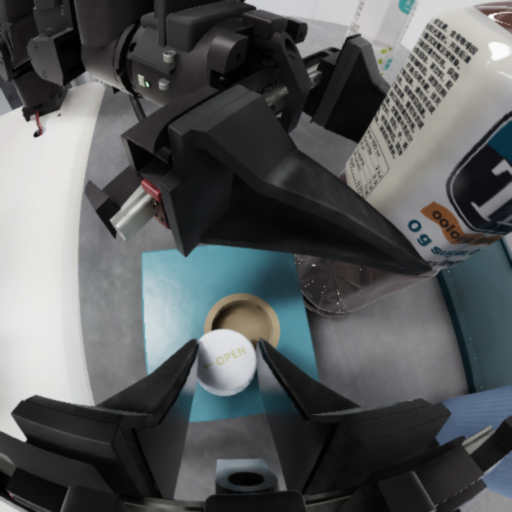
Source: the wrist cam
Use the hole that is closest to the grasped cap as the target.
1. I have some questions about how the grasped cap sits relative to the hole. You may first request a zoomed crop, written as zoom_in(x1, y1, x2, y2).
zoom_in(80, 300, 290, 510)
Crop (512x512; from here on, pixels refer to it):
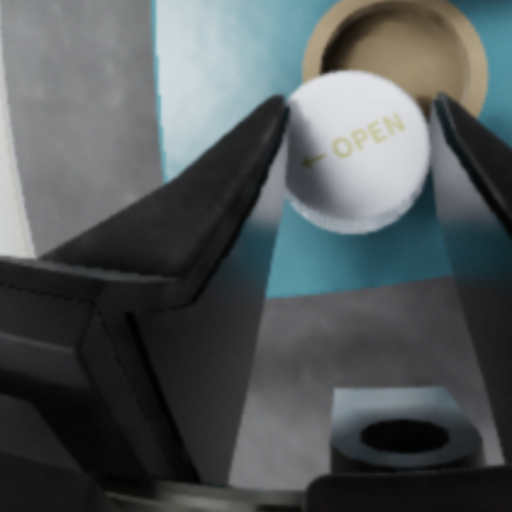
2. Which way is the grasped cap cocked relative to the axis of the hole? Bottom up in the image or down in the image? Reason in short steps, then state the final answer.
Bottom at (351, 163)
10 mm back along its center line: (351, 149)
If it were straight, that would be at (350, 163)
The difference has a component of 14.5 px up in the image
At about 5.17 px/mm, that's 14.5 / 5.17 = 2.8 mm
Its upper end leans asin(2.8 / 10) = 16° that way, so its bottom points down in the image
=> down
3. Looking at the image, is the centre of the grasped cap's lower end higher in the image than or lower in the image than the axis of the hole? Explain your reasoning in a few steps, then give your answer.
Bottom at (351, 163), hole at (396, 73)
Gap along the axis ≈ 7.8 mm
Pushed straight in, it lands at (351, 162)
Its miss has a component of 91.3 px down in the image
Scale that way ≈ 4.51 px/mm
Offset = 91.3 / 4.51 = 20.2 mm
=> lower
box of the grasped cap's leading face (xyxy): [277, 97, 424, 233]
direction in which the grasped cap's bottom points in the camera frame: [-0.12, 0.64, 0.76]
